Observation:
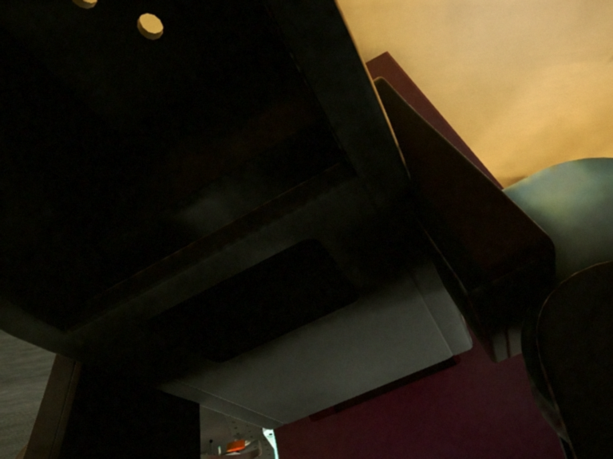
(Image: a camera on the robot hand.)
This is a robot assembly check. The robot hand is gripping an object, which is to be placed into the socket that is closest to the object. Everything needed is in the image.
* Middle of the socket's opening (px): [354, 318]
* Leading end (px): [336, 299]
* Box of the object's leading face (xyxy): [248, 196, 476, 432]
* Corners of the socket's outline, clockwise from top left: [274, 286], [391, 231], [462, 362], [310, 423]
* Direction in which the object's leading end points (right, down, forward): [0.45, 0.56, 0.70]
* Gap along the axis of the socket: 31.4 mm
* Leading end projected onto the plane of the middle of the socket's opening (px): [366, 332]
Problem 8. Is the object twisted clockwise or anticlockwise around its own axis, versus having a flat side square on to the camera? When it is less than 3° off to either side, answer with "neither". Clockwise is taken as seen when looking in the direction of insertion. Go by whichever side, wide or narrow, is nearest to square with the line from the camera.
Clockwise
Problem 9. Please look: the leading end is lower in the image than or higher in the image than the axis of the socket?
Lower
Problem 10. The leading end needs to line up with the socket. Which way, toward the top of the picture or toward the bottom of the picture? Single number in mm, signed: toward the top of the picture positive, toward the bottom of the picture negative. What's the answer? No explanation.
+4.6
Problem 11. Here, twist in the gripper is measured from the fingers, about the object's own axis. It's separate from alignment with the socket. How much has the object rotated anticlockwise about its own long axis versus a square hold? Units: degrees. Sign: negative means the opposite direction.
-1
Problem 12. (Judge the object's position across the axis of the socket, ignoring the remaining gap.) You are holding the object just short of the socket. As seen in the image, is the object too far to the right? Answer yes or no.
Yes
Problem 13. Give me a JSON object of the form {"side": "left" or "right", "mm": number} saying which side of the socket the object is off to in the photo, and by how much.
{"side": "right", "mm": 3.6}
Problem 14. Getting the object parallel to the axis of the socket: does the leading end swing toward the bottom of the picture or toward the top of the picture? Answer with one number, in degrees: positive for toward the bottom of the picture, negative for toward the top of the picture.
-7
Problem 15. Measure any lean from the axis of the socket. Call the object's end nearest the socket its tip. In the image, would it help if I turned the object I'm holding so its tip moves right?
No
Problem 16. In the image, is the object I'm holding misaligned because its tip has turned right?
Yes
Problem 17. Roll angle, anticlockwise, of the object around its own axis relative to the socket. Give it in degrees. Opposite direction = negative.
-1
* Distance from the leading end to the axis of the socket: 5.8 mm
